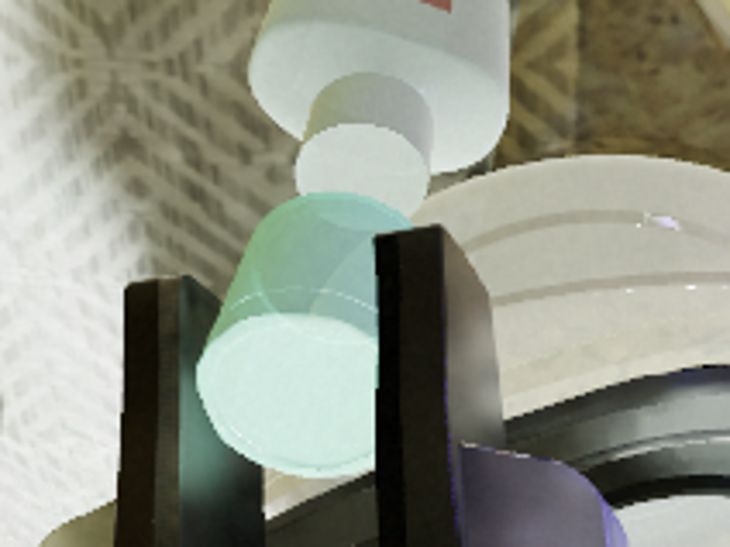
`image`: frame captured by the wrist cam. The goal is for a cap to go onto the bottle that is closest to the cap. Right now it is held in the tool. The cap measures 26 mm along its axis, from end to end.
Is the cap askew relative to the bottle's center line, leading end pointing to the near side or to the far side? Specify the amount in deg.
Far side, 6°
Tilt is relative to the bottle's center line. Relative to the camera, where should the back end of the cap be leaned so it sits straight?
Away from the camera
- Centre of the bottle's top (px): (361, 178)
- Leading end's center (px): (340, 269)
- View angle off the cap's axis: 34°
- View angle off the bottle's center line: 36°
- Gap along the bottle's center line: 19 mm
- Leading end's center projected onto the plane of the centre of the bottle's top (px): (357, 177)
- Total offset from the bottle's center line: 0 mm
